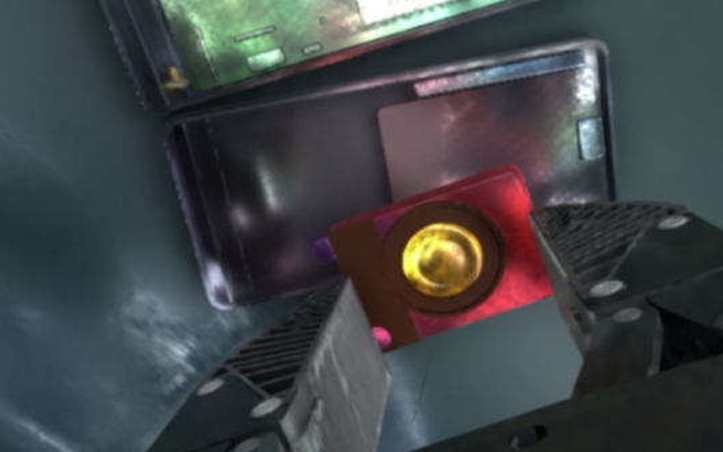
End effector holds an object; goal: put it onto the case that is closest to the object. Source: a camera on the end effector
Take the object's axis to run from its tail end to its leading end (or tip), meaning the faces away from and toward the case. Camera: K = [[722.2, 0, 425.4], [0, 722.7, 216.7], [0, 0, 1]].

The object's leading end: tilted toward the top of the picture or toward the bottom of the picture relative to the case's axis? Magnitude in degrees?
up, 0.7 deg
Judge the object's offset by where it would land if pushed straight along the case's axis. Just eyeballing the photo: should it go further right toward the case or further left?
It should go further left.
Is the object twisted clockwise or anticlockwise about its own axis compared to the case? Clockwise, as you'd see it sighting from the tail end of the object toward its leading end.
anticlockwise
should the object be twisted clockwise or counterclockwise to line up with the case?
clockwise
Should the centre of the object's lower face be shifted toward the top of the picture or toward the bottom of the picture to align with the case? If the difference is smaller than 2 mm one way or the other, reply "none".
up
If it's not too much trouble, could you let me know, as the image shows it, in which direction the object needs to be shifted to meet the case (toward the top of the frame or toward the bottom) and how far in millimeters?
Toward the top of the frame, 16 mm
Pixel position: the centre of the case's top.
[408, 176]
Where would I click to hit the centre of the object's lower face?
[443, 254]
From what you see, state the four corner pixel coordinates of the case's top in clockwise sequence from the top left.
[155, 121], [608, 34], [624, 222], [211, 315]
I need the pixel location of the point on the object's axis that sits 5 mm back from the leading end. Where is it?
[444, 262]
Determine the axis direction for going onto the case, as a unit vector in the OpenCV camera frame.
[-0.18, -0.28, 0.94]
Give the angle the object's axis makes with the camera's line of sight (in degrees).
20.7 deg
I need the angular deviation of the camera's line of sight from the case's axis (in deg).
16.1 deg
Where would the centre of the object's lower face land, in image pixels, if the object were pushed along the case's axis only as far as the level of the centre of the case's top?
[431, 234]
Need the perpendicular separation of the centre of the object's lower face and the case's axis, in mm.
17 mm
